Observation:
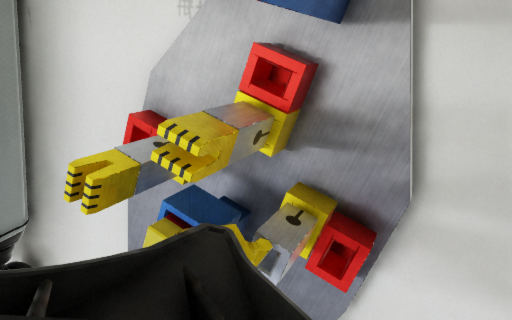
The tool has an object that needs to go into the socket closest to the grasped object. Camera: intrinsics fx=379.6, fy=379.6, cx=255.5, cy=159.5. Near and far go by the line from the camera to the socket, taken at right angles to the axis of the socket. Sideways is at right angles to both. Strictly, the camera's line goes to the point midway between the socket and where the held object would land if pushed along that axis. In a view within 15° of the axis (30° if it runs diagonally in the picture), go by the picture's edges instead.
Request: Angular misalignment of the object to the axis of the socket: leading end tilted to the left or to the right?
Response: Right
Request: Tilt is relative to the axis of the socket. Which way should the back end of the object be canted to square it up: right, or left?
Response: It should be canted right.
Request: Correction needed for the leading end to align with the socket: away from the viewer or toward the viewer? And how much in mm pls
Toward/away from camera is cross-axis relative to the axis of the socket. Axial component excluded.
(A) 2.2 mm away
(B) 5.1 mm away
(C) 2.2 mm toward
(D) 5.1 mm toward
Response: B
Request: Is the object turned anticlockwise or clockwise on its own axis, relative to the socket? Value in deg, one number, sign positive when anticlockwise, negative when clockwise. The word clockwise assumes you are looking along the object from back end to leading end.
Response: -13
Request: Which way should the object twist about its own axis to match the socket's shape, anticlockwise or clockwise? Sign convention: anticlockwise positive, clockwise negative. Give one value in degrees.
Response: 13
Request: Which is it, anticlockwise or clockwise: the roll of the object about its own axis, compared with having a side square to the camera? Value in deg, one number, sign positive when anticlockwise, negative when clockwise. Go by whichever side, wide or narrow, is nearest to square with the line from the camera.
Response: 31
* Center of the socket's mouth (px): [265, 259]
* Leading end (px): [265, 251]
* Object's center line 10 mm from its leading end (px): [250, 253]
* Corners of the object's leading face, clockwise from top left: [268, 238], [274, 247], [261, 263], [256, 254]
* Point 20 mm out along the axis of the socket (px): [247, 279]
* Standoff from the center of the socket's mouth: 2.4 mm
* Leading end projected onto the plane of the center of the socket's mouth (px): [267, 248]
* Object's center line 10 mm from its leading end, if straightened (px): [256, 260]
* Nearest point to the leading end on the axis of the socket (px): [263, 261]
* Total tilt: 26 degrees
